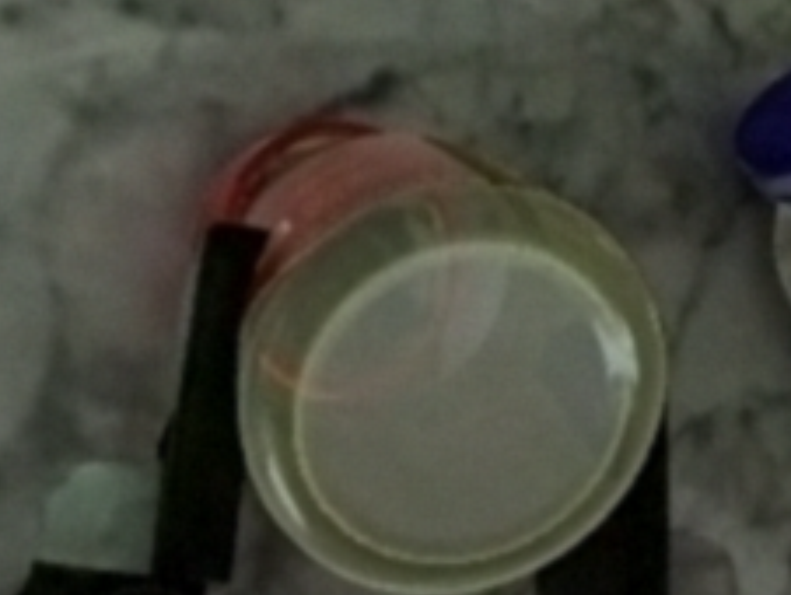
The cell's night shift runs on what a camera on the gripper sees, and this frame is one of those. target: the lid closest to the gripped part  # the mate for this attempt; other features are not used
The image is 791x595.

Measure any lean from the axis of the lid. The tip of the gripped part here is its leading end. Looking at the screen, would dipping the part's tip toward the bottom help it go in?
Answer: Yes
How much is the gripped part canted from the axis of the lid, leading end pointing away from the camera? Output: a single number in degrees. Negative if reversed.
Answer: +24
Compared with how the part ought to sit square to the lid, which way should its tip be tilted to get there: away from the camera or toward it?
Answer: Toward it
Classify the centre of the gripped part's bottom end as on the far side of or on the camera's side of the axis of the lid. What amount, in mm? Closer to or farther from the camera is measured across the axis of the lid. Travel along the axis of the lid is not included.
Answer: 5.8 mm to the camera's side
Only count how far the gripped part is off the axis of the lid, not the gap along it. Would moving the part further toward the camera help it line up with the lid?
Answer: No
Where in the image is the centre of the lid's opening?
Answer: (351, 255)
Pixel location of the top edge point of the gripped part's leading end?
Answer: (349, 136)
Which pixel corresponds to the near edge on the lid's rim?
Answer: (234, 280)
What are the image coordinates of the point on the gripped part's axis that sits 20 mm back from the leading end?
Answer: (403, 321)
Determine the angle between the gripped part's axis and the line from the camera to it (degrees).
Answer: 20
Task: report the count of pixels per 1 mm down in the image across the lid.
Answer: 6.4
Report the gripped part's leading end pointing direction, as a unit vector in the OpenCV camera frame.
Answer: [-0.27, -0.33, 0.90]
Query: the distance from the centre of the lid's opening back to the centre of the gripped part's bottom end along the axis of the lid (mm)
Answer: 14.0
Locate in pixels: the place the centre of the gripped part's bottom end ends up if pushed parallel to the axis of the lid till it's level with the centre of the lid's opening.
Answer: (324, 284)
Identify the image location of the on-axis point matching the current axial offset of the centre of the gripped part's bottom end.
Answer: (400, 244)
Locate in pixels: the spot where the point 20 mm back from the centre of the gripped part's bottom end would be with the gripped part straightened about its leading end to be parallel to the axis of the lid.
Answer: (455, 259)
